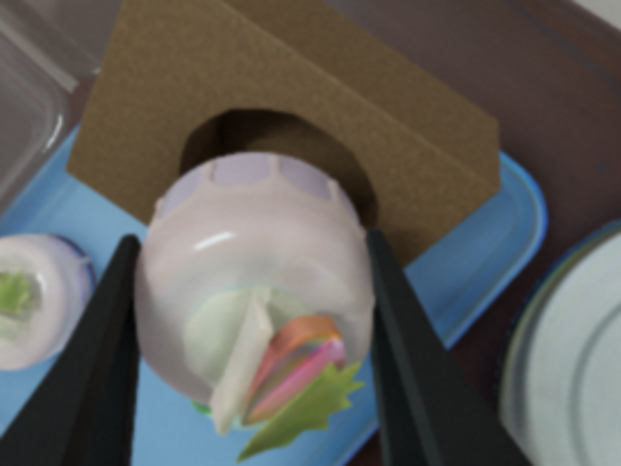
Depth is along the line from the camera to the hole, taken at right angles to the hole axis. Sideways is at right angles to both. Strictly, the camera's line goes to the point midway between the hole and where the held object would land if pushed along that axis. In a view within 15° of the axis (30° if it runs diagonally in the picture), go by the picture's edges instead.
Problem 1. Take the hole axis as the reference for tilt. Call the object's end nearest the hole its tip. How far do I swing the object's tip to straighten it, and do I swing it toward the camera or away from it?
16°, toward the camera
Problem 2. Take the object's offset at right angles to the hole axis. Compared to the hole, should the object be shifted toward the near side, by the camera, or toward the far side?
Toward the near side, 7.5 mm.
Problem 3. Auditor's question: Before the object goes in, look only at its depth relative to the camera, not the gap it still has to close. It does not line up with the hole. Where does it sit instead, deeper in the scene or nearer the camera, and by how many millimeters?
Deeper in the scene, 7.5 mm
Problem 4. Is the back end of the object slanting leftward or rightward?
It slants rightward.
